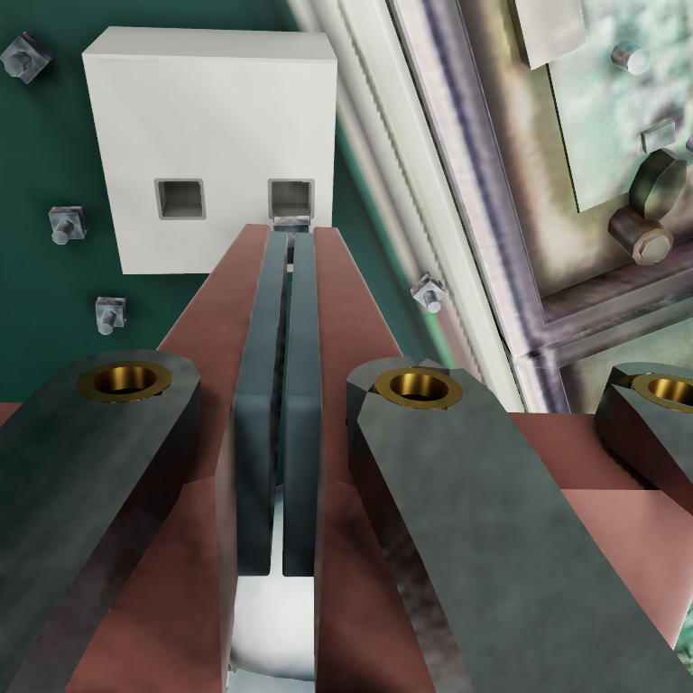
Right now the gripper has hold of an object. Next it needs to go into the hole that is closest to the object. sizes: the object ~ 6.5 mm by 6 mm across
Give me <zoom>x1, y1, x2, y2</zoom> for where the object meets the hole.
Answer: <zoom>240, 160, 380, 300</zoom>
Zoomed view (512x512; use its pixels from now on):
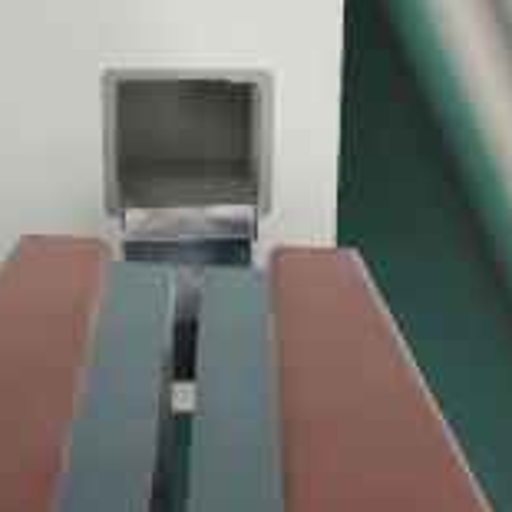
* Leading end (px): (196, 250)
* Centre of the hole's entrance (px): (188, 145)
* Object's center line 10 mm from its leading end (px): (186, 346)
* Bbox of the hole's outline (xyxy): [114, 80, 261, 208]
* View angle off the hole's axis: 23°
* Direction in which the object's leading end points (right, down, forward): [-0.02, -0.59, 0.81]
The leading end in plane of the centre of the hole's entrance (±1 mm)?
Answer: No
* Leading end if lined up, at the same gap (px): (194, 208)
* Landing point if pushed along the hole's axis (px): (189, 185)
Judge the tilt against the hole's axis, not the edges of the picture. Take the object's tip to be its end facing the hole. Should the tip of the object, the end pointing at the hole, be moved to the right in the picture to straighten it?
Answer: No
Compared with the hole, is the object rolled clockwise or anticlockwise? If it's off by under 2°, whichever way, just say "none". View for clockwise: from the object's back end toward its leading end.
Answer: Anticlockwise
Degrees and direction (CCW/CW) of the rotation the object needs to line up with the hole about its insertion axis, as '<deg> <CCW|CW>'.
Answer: 4 CW
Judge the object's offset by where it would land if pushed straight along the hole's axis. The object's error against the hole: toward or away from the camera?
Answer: Away
